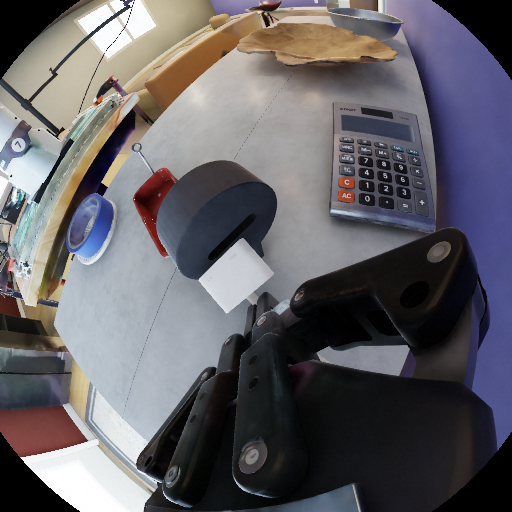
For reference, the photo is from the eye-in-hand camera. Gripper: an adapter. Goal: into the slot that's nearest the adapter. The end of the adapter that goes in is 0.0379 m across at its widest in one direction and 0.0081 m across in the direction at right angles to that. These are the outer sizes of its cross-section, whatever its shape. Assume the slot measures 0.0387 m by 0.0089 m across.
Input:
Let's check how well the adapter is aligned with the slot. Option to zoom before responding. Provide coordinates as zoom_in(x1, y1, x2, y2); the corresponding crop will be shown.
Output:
zoom_in(100, 190, 270, 360)
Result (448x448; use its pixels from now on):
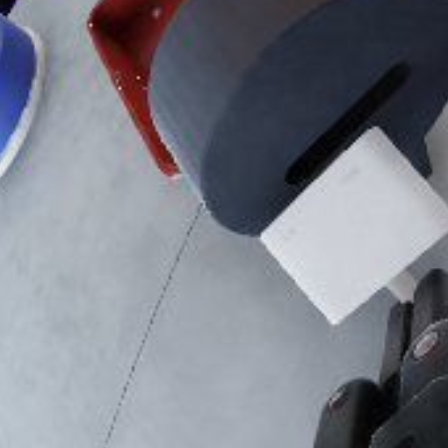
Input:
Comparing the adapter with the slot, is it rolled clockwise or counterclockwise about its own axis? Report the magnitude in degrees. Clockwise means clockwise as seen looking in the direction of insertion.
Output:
counterclockwise, 14°
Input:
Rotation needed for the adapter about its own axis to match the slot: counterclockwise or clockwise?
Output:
clockwise
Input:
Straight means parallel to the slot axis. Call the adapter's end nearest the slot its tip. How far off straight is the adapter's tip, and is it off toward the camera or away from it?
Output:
19°, toward the camera
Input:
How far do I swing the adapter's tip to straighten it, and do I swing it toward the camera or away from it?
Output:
19°, away from the camera
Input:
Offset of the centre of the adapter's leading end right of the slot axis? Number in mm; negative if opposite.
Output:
-14.5
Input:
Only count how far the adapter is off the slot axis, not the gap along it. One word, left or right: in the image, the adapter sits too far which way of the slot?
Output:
left
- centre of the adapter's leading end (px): (315,184)
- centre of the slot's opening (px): (348,123)
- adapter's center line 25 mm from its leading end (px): (390,272)
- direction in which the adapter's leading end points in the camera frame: [-0.66, -0.75, 0.07]
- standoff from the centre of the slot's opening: 6.4 mm
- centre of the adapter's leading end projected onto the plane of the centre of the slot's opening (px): (299,165)
